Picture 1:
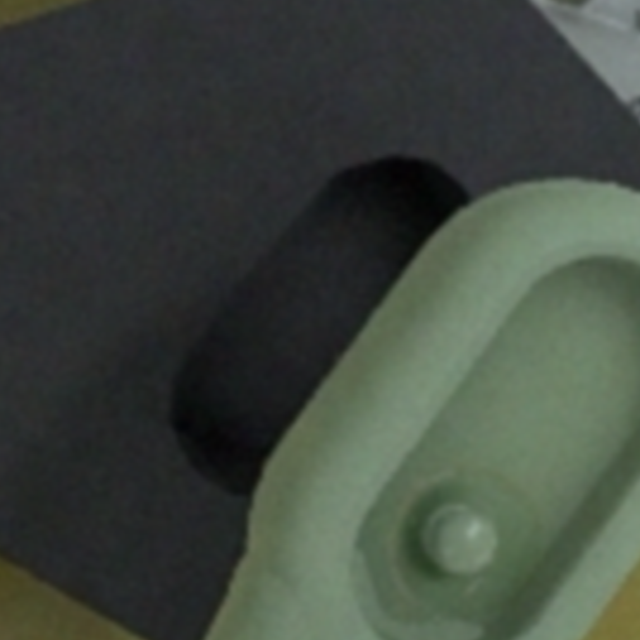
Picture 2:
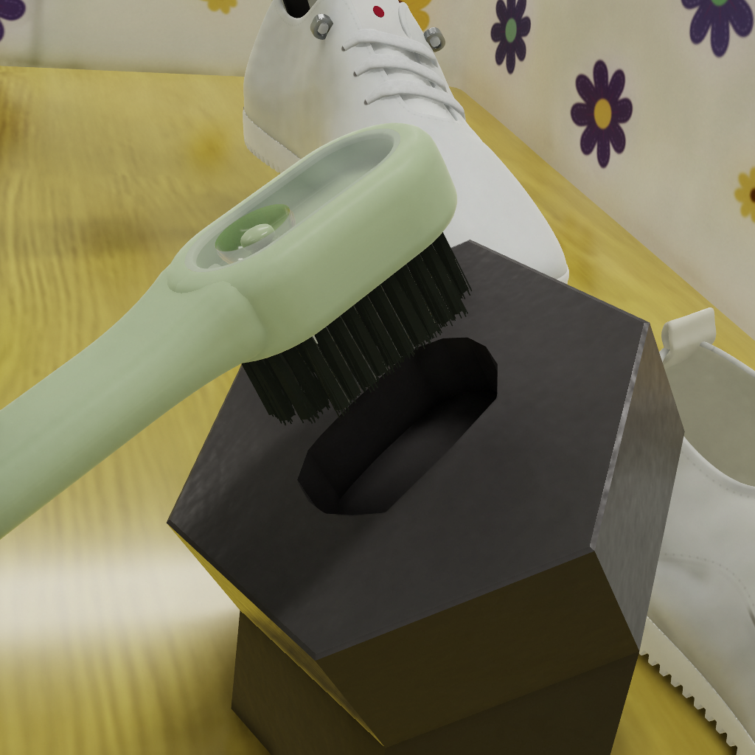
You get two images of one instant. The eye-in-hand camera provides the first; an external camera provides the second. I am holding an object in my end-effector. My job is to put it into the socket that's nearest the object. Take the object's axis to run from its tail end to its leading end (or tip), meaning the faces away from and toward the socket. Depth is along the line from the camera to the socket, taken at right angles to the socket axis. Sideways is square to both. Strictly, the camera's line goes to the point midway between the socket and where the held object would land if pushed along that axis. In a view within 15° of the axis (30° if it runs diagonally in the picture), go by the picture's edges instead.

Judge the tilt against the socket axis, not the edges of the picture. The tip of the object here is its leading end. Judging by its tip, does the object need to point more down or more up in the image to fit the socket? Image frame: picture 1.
up

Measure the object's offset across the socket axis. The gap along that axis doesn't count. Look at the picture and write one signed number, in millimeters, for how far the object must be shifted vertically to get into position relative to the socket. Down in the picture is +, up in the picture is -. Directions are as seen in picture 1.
-2.3 mm

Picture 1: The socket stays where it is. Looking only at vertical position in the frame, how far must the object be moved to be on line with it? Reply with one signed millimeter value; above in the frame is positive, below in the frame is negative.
+2.3 mm

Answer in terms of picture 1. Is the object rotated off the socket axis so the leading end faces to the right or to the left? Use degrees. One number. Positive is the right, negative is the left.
4

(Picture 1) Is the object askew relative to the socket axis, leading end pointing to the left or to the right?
right
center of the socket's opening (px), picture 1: (335, 333)
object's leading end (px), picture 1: (427, 409)
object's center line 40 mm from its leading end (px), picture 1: (525, 462)
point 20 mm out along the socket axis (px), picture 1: (380, 379)
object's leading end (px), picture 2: (373, 351)
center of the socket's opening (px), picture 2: (400, 423)
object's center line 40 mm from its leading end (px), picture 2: (294, 201)
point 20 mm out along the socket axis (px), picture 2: (370, 370)
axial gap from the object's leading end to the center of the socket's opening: 27.7 mm
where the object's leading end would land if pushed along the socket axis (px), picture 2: (415, 427)
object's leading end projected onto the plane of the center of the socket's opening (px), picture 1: (360, 344)
